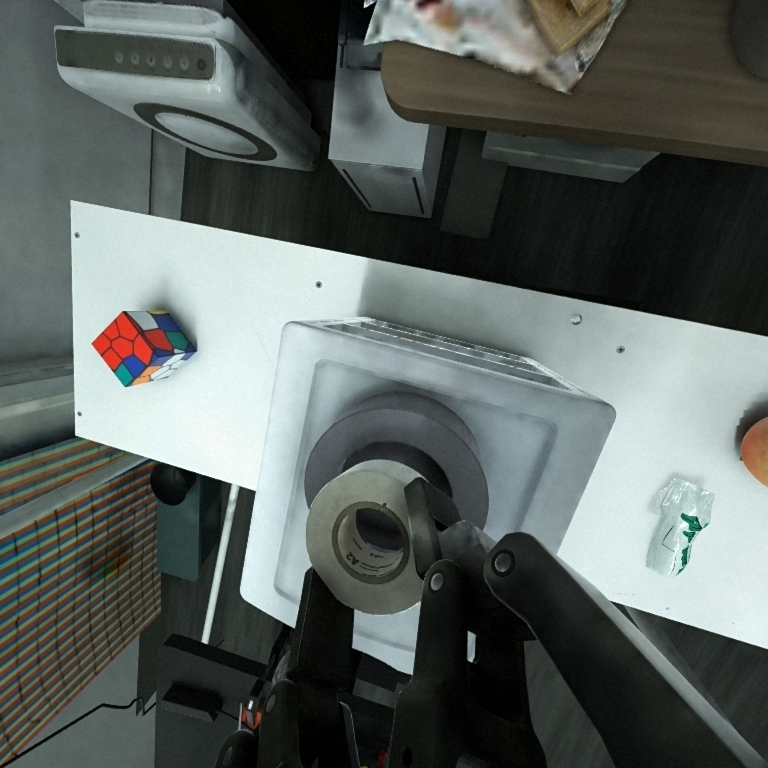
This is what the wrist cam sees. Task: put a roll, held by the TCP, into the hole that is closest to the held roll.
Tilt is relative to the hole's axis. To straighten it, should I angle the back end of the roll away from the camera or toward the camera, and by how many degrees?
Away from the camera, 10 degrees
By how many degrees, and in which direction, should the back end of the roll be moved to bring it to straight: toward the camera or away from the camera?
10°, away from the camera
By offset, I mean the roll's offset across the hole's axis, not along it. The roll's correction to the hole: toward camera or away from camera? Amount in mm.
Toward camera, 1 mm.
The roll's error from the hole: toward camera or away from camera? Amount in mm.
Away from camera, 1 mm.
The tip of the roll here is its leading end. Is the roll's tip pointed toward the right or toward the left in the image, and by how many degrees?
Toward the right, 8°
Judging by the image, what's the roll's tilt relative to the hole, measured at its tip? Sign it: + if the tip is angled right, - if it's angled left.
8°
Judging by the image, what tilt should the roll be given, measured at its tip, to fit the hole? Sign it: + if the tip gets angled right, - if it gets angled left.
-8°
